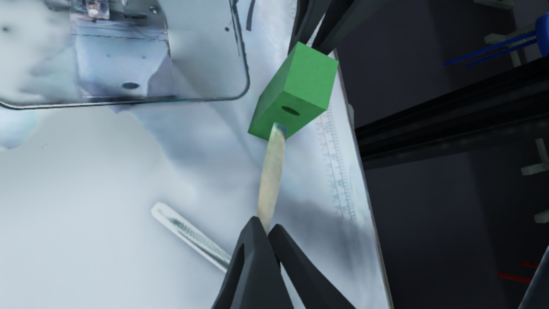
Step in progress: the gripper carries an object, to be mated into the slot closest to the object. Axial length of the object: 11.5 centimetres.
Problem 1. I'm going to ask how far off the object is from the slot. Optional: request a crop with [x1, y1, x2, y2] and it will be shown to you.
[210, 80, 320, 190]
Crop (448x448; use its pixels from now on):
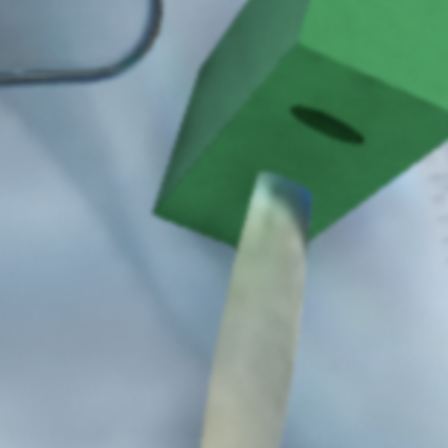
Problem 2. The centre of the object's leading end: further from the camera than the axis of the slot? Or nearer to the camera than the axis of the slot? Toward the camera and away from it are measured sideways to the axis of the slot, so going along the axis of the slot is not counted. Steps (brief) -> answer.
Leading end at [285, 185], slot at [327, 125]
Gap along the axis ≈ 10.1 mm
Pushed straight in, it lands at [301, 131]
Its miss has a component of 12.9 px further from the camera
Scale that way ≈ 2.87 px/mm
Offset = 12.9 / 2.87 = 4.5 mm
Answer: further
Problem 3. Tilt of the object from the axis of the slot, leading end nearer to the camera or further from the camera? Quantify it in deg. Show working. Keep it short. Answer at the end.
If it were straight, the object would be seen about 66° from end-on
It's seen about 54° from end-on
Its back end leans 66 - 54 = 12° nearer to the camera, so its leading end points further from the camera
Answer: further, 12°
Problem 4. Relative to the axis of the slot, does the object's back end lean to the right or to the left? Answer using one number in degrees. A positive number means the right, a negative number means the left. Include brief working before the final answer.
Leading end at [285, 185]
30 mm back along its center line: [256, 349]
If it were straight, that would be at [235, 359]
The difference has a component of 17.9 px to the right
At about 6.69 px/mm, that's 17.9 / 6.69 = 2.7 mm
Its back end leans asin(2.7 / 30) = 5° that way, so its leading end points to the left
Answer: +5
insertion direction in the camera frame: [0.26, -0.91, 0.31]
